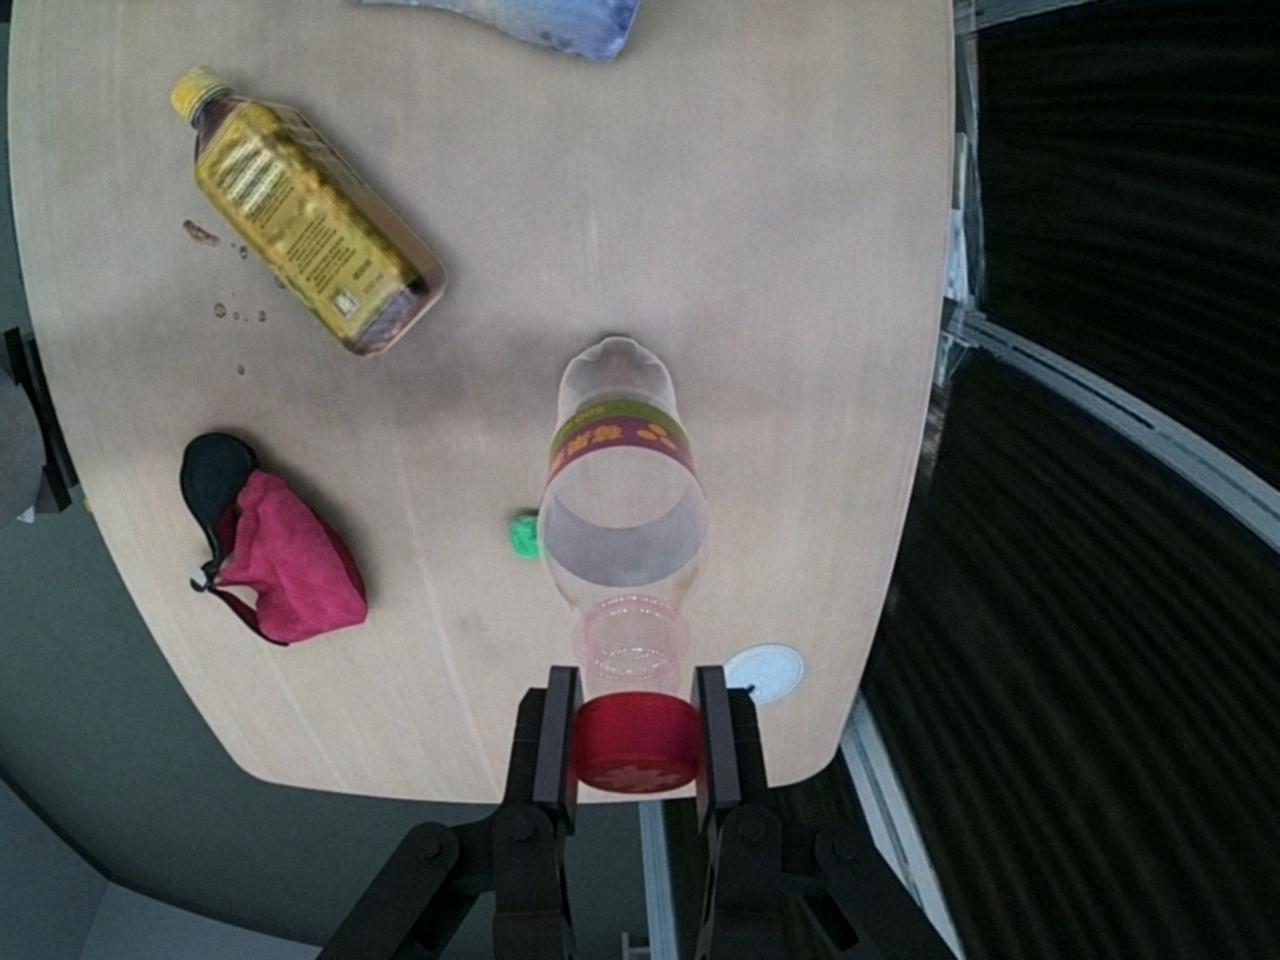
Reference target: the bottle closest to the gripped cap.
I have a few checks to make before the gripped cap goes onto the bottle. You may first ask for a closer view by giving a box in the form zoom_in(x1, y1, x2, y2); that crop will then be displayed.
zoom_in(520, 620, 730, 830)
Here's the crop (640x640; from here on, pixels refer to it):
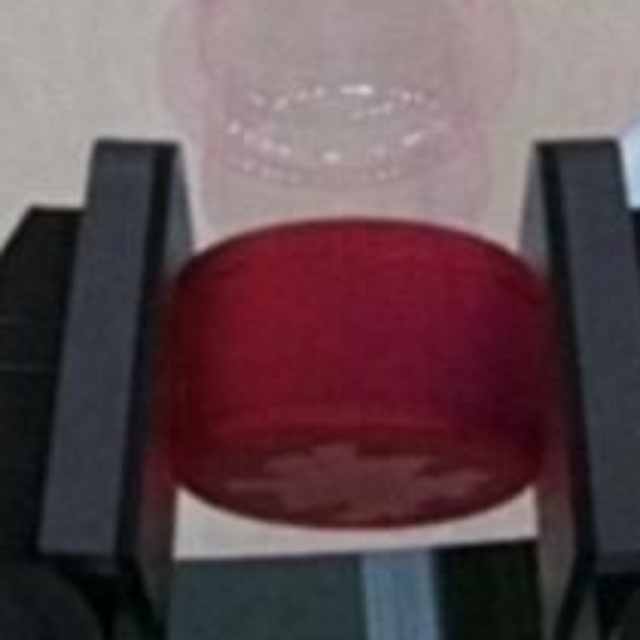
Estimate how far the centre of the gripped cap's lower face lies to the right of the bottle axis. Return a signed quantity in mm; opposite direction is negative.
0
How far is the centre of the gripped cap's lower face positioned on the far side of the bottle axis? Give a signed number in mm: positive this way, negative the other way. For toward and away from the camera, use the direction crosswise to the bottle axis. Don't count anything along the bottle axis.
0
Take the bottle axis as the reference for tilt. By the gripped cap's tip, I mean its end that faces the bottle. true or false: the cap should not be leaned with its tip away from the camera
false
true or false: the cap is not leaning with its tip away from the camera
true
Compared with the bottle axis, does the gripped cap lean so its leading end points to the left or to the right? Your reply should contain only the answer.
Right
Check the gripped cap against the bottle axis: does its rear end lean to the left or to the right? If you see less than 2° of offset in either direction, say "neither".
Left
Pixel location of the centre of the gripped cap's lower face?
[356, 295]
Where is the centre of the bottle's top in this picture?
[347, 190]
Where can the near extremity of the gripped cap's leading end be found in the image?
[346, 215]
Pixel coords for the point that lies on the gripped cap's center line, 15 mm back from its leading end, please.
[356, 469]
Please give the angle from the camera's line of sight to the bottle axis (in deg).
47.8°
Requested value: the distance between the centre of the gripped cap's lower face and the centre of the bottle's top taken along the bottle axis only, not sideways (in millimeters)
11 mm
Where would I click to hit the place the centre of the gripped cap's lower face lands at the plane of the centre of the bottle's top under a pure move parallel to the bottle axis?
[348, 193]
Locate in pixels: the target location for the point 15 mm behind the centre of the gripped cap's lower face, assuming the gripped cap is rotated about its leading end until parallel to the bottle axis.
[368, 447]
